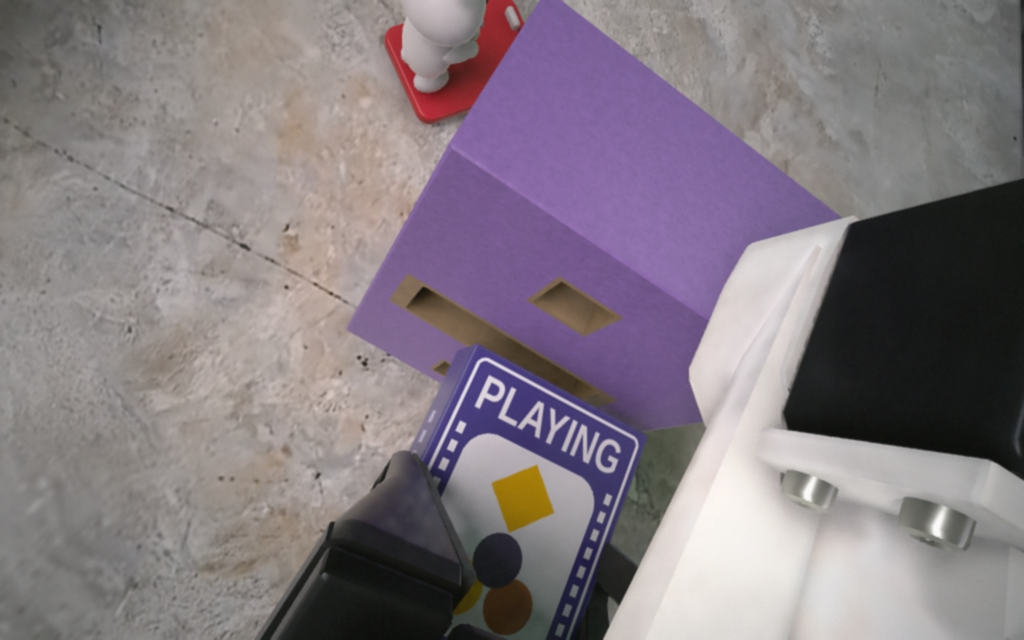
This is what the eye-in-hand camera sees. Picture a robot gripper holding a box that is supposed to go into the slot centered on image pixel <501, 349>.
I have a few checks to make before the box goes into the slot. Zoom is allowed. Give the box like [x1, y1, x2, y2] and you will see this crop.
[300, 90, 850, 640]
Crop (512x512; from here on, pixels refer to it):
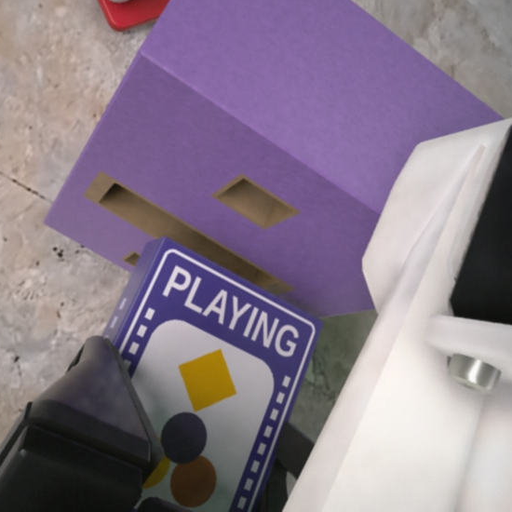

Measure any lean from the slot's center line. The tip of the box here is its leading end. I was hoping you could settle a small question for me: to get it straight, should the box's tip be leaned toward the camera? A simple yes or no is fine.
No

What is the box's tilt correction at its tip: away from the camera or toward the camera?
The tip needs 7° away from the camera.

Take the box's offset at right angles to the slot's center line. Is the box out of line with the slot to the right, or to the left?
right
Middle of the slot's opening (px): (187,241)
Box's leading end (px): (235,281)
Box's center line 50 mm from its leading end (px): (171,432)
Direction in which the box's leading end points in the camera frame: [0.40, -0.87, 0.30]
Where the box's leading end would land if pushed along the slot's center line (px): (241,265)
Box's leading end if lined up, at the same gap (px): (180,257)
